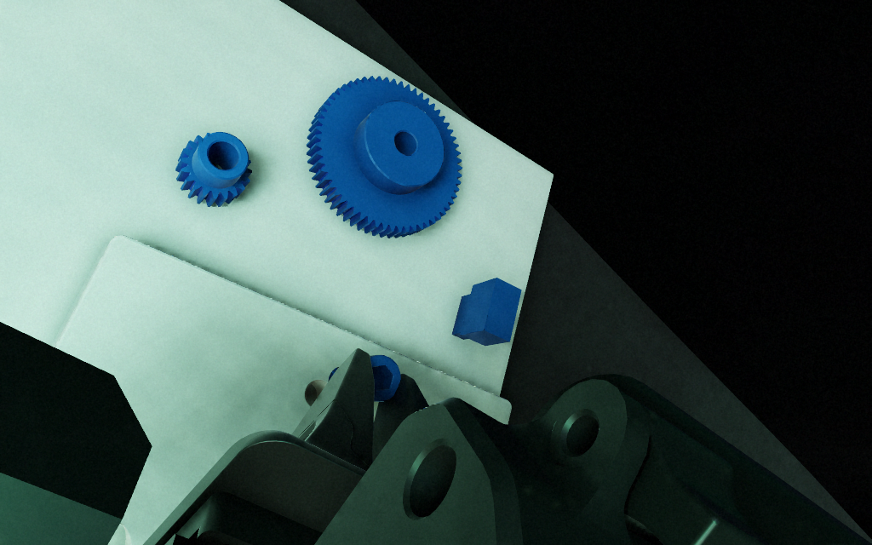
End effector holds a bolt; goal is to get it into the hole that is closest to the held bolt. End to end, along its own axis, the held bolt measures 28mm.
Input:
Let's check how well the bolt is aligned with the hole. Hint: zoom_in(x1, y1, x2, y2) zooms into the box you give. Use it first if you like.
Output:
zoom_in(300, 330, 400, 430)
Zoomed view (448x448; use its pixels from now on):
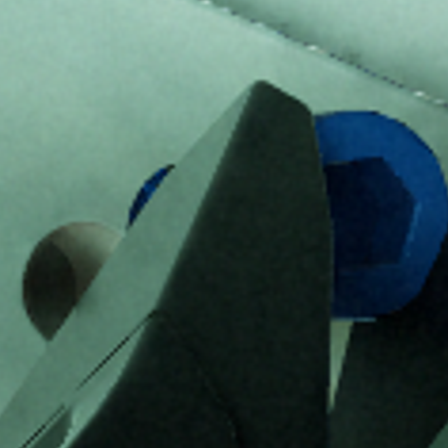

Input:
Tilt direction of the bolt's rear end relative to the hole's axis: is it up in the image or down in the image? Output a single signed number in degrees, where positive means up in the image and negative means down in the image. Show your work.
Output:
Leading end at [179, 223]
20 mm back along its center line: [304, 217]
If it were straight, that would be at [297, 207]
The difference has a component of 10.3 px down in the image
At about 16.02 px/mm, that's 10.3 / 16.02 = 0.6 mm
Its rear end leans asin(0.6 / 20) = 2° that way, so its leading end points up in the image
Answer: -2

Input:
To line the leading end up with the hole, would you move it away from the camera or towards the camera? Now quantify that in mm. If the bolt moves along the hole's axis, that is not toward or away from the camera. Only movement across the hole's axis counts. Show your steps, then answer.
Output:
Leading end at [179, 223], hole at [84, 286]
Gap along the axis ≈ 12.7 mm
Pushed straight in, it lands at [114, 231]
Its miss has a component of 34.2 px away from the camera
Scale that way ≈ 13.08 px/mm
Offset = 34.2 / 13.08 = 2.6 mm
Answer: 2.6 mm towards

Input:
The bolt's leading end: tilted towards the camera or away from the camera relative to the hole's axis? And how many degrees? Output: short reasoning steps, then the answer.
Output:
Leading end at [179, 223]
20 mm back along its center line: [304, 217]
If it were straight, that would be at [297, 207]
The difference has a component of 5.4 px away from the camera
At about 14.41 px/mm, that's 5.4 / 14.41 = 0.4 mm
Its rear end leans asin(0.4 / 20) = 1° that way, so its leading end points towards the camera
Answer: 1° towards

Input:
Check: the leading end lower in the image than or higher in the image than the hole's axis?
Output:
higher

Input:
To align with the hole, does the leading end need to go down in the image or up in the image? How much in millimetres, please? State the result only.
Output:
3.6 mm down
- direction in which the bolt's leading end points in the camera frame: [-0.52, 0.16, 0.84]
